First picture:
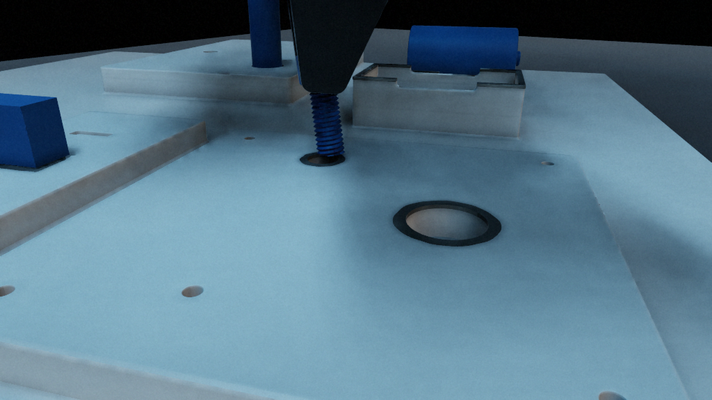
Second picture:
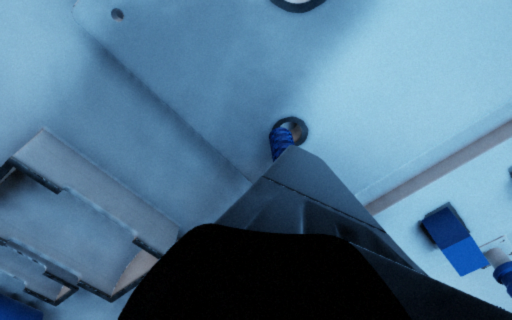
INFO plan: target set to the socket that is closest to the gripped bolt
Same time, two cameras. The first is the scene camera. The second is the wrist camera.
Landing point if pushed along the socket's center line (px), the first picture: (331, 156)
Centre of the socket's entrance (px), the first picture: (322, 158)
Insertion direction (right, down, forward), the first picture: [-0.01, 0.92, 0.39]
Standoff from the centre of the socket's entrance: 1 mm
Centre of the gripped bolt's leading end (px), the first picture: (331, 153)
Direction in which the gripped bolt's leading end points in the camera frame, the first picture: [0.11, 0.95, 0.30]
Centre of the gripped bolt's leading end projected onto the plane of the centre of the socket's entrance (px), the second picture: (280, 135)

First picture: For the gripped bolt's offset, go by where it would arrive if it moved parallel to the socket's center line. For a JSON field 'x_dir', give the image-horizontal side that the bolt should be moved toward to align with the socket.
left
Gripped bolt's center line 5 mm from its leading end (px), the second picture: (282, 145)

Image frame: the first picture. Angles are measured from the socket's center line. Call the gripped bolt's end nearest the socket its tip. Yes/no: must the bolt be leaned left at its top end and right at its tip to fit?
no

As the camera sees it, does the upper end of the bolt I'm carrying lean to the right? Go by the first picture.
No
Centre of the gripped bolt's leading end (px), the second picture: (280, 136)

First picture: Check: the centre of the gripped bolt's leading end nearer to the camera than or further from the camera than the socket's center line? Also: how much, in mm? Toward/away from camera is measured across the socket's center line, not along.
Further, 2 mm
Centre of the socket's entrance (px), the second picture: (289, 133)

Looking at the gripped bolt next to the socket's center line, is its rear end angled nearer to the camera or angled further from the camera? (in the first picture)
Further
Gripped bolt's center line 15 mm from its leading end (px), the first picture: (324, 100)
